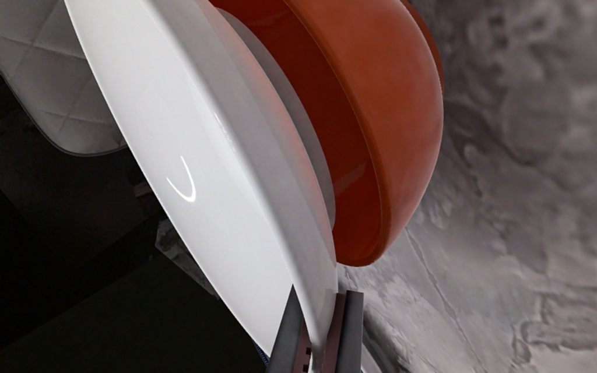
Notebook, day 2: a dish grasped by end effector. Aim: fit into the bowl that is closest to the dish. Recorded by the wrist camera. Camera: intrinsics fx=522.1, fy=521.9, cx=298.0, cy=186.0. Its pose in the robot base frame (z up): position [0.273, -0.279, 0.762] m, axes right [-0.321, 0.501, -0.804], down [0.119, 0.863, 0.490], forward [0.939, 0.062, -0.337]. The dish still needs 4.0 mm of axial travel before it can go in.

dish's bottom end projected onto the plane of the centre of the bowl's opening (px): (266, 126)
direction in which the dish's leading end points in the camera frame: [0.81, -0.48, 0.34]
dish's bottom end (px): (257, 132)
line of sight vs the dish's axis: 71°

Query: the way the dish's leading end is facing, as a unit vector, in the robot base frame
[0.00, 0.02, -1.00]

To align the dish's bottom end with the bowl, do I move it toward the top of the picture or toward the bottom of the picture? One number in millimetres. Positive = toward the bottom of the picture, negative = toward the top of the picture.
0

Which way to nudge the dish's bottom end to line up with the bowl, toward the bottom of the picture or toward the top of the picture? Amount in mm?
0 mm

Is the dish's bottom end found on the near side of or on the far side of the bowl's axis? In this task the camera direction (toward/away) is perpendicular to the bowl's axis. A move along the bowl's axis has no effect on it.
far side

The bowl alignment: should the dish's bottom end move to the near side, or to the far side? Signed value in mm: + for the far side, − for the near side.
-5

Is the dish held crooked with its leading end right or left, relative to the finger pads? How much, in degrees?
43° right
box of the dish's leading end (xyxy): [191, 5, 335, 241]

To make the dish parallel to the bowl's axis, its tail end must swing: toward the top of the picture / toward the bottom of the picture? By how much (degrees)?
1° down

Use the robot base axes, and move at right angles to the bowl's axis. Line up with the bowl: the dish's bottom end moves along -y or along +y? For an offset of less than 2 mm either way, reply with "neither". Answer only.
neither
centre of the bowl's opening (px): (270, 123)

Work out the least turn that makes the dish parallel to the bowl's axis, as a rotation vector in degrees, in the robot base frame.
[-1, 0, 0]
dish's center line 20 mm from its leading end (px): (206, 158)

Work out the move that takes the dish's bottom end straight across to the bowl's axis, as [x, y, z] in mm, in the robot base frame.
[-4.9, 0.2, 0.0]
